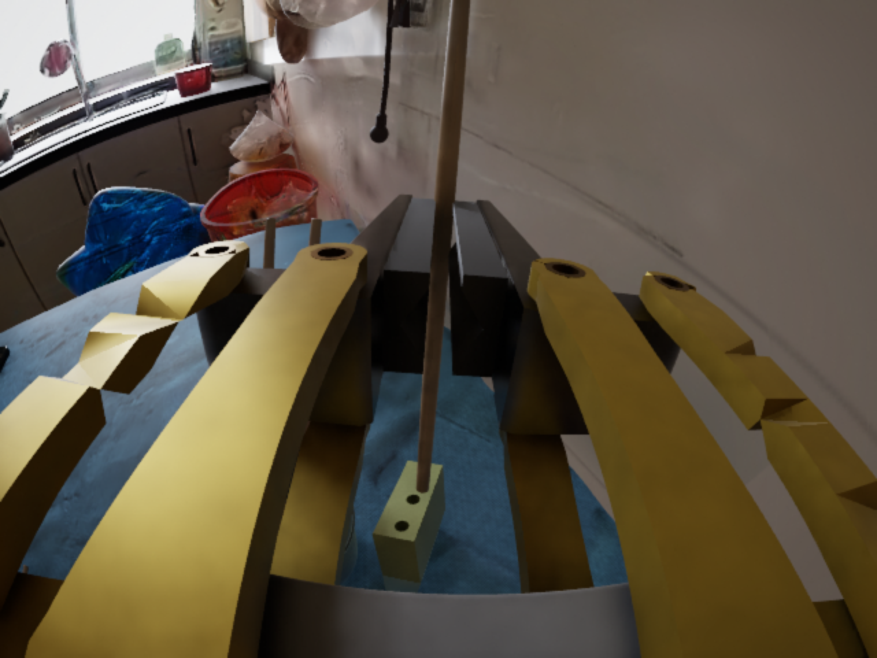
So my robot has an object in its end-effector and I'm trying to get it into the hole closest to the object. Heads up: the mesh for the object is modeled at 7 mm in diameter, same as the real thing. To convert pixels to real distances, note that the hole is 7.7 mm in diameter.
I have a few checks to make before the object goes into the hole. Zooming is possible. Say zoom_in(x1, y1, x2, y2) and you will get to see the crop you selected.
zoom_in(340, 440, 480, 580)
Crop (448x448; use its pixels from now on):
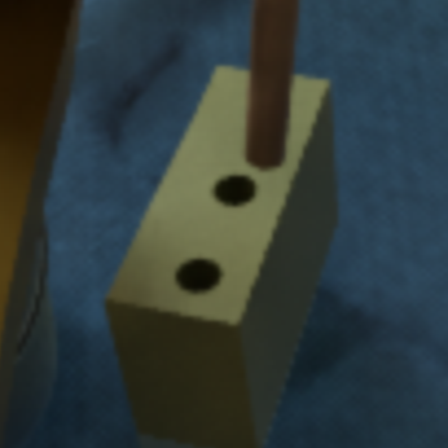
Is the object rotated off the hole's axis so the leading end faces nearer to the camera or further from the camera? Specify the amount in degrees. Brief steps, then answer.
Leading end at (264, 155)
30 mm back along its center line: (273, 40)
If it were straight, that would be at (250, 14)
The difference has a component of 25.0 px nearer to the camera
At about 4.05 px/mm, that's 25.0 / 4.05 = 6.2 mm
Its tail end leans asin(6.2 / 30) = 12° that way, so its leading end points further from the camera
Final answer: 12° further
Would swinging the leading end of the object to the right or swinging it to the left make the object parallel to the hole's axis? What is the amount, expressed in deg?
5° right
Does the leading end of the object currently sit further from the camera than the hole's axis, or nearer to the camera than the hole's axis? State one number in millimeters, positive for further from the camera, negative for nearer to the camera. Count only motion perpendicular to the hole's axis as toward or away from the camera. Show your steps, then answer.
Leading end at (264, 155), hole at (234, 190)
Gap along the axis ≈ 8.7 mm
Pushed straight in, it lands at (268, 191)
Its miss has a component of 4.8 px nearer to the camera
Scale that way ≈ 4.08 px/mm
Offset = 4.8 / 4.08 = 1.2 mm
Final answer: -1.2
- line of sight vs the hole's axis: 45°
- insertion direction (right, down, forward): [0.05, 0.93, 0.36]
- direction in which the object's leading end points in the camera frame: [-0.07, 0.84, 0.53]
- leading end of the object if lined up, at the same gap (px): (230, 153)
